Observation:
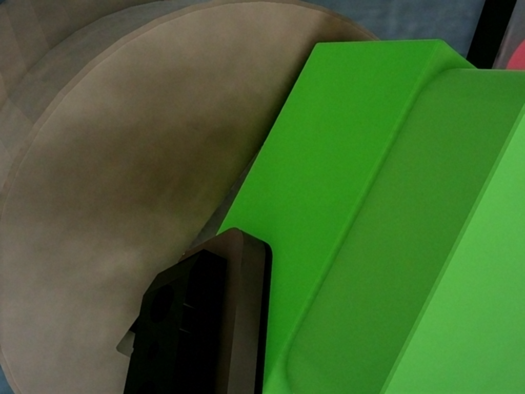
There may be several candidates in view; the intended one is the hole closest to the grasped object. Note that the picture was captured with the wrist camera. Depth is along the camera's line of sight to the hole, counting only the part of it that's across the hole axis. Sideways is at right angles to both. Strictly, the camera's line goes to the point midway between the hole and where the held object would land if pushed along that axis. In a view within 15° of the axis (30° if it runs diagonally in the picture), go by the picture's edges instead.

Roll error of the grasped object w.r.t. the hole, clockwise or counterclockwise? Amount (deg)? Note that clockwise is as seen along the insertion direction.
counterclockwise, 8 degrees

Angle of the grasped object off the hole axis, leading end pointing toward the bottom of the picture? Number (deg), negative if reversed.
3

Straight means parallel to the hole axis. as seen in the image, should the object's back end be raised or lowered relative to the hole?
it should be lowered.

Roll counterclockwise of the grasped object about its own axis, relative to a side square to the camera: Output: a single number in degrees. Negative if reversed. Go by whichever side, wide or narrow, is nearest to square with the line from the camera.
-7
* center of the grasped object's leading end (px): (300, 204)
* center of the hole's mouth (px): (261, 261)
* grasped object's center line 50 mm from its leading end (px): (482, 277)
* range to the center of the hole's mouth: 14.3 cm
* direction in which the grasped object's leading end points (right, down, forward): [-0.49, -0.20, 0.85]
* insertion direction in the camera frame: [-0.47, -0.26, 0.85]
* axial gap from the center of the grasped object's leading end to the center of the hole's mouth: 9 mm
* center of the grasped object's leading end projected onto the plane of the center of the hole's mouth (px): (281, 195)
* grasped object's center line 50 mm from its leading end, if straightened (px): (475, 294)
